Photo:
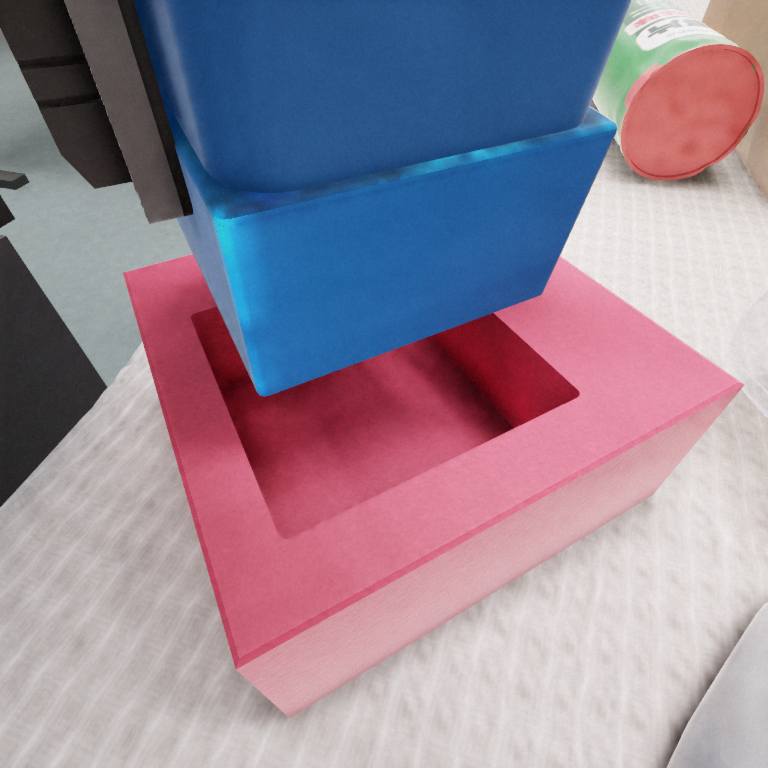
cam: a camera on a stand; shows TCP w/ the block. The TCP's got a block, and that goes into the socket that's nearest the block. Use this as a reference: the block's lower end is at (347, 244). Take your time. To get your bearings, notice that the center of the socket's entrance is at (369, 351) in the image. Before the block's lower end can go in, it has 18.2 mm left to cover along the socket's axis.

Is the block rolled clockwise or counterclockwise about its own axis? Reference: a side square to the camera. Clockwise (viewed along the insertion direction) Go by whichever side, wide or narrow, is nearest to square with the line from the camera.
Counterclockwise
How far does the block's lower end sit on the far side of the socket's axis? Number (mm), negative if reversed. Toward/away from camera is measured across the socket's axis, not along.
+16.9
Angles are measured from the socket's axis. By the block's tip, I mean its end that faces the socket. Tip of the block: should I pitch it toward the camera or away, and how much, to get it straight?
Toward, 6°
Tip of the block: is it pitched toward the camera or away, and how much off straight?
Away, 6°
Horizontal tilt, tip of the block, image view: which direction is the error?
Left
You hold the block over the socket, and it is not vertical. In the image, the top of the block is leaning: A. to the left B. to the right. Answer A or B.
B
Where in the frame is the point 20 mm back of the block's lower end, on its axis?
(348, 158)
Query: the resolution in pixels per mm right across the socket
4.3
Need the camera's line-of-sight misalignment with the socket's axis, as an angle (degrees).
46
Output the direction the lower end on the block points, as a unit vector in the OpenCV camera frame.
[-0.07, 0.59, 0.80]
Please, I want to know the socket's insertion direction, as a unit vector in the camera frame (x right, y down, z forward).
[0.01, 0.67, 0.74]
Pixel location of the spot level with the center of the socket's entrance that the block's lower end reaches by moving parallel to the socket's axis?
(352, 306)
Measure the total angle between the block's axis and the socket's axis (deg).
7
